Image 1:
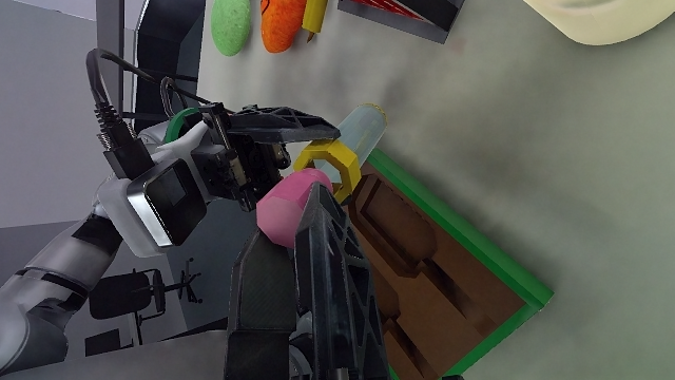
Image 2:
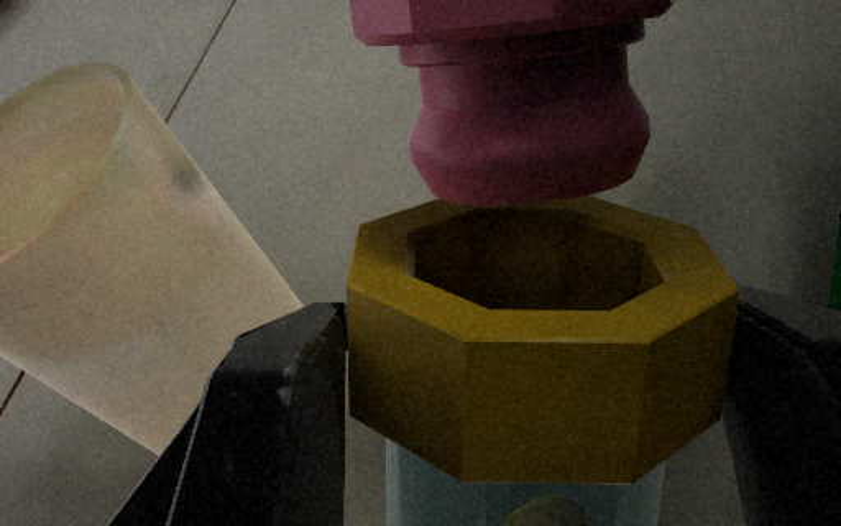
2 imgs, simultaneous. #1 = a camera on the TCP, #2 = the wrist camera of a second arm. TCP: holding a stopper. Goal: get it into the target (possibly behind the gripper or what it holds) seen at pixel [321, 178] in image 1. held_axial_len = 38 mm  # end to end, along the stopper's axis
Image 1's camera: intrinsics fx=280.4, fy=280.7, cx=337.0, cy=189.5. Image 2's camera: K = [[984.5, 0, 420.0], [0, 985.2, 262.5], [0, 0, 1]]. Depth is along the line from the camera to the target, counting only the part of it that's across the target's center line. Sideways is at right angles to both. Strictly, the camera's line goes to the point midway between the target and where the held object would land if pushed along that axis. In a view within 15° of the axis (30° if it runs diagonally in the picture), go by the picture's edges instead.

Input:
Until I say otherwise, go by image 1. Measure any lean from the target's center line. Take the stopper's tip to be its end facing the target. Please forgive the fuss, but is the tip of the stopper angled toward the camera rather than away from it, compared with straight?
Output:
No
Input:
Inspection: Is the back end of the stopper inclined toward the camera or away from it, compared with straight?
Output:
The back end is inclined 11° toward the camera.
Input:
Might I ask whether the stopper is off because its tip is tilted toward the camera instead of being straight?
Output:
No
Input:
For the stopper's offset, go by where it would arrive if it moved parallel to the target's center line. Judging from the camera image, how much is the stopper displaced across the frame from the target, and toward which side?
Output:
0.7 mm toward the left
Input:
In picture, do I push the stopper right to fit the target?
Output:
Yes
